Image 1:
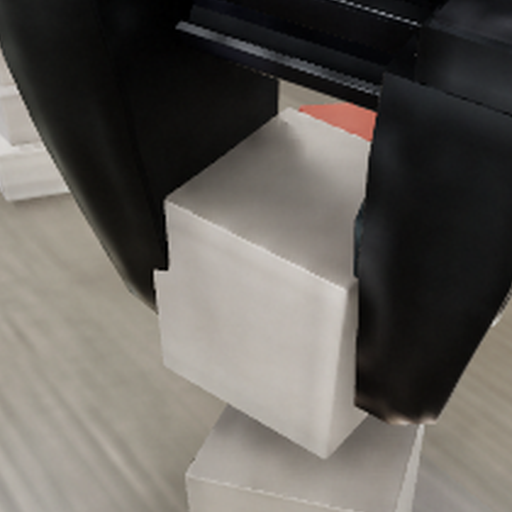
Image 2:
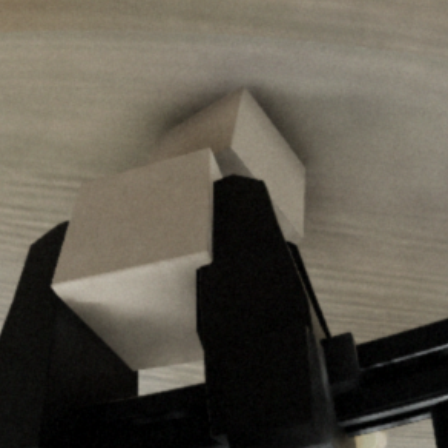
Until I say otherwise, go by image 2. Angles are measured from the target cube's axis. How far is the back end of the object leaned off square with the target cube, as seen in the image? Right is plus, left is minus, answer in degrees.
8°
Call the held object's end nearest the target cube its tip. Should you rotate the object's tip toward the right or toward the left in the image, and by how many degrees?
Toward the right, 8°
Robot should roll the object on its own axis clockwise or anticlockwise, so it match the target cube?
anticlockwise
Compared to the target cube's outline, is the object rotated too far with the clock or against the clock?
with
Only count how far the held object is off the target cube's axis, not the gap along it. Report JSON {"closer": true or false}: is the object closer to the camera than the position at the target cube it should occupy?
{"closer": true}
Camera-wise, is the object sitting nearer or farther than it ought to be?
nearer
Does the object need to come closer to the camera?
No.
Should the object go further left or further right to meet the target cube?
right
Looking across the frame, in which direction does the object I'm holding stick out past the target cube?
To the left.
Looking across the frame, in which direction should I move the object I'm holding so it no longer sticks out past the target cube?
To the right.
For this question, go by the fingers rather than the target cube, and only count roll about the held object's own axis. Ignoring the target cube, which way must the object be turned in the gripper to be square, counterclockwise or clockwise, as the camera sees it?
It must be turned counterclockwise in the gripper.
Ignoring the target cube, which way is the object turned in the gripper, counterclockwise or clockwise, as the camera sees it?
It's turned clockwise in the gripper.
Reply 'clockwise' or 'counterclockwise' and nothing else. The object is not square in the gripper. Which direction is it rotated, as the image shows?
clockwise
